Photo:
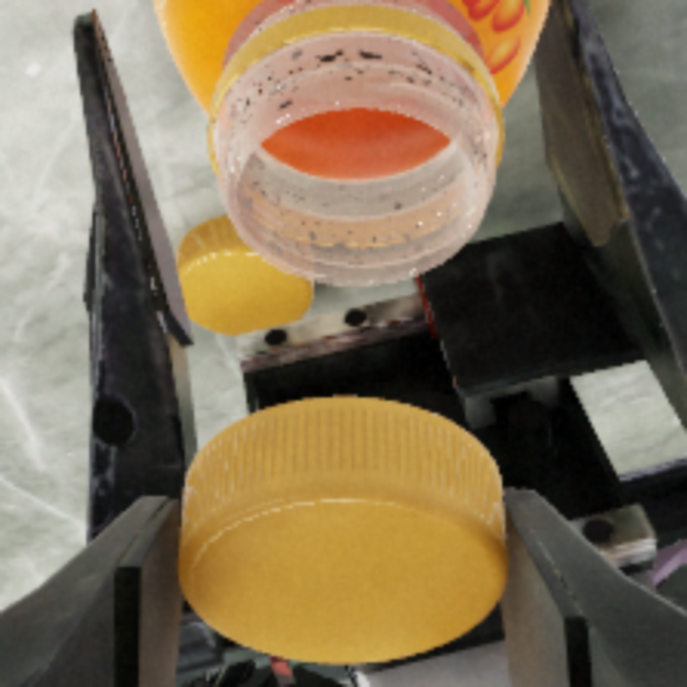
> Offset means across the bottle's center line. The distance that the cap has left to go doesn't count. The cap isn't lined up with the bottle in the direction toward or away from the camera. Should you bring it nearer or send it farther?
Nearer

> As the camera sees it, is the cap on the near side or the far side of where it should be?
the far side

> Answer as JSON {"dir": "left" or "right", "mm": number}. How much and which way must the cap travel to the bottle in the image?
{"dir": "right", "mm": 2.4}

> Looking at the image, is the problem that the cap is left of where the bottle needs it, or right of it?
It's left of it.

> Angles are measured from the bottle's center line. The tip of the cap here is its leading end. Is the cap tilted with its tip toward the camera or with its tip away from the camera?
It's tilted 5° with its tip away from the camera.

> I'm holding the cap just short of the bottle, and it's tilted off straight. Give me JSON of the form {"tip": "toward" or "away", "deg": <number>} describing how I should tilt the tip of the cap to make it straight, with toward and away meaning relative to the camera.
{"tip": "toward", "deg": 5}

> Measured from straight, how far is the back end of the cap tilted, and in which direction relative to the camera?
5°, toward the camera
